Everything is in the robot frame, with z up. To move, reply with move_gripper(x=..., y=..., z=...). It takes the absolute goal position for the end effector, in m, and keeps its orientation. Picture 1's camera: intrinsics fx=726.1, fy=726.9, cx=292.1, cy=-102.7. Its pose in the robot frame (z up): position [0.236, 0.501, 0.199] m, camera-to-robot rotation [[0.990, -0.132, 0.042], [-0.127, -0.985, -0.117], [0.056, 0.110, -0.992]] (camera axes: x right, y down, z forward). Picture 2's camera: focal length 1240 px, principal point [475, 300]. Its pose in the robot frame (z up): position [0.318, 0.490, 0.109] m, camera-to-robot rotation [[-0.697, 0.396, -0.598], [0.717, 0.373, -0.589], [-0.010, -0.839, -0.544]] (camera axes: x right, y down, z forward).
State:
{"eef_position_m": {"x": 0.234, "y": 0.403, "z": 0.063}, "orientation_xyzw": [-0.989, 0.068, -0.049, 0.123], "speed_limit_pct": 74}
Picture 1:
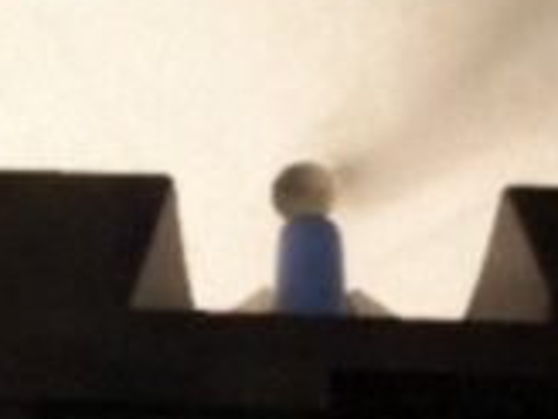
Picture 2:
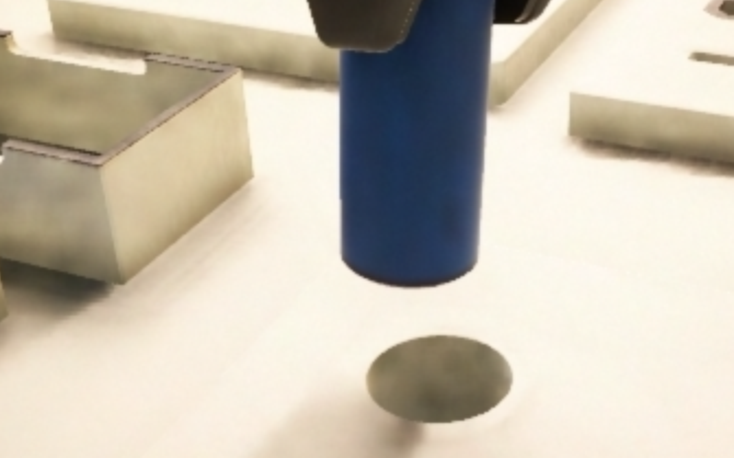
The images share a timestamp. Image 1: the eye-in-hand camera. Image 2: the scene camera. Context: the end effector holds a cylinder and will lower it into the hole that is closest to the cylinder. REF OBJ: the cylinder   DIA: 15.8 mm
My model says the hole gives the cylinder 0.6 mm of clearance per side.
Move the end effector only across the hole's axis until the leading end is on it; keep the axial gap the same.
move_gripper(x=0.235, y=0.408, z=0.063)

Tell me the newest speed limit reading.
74%
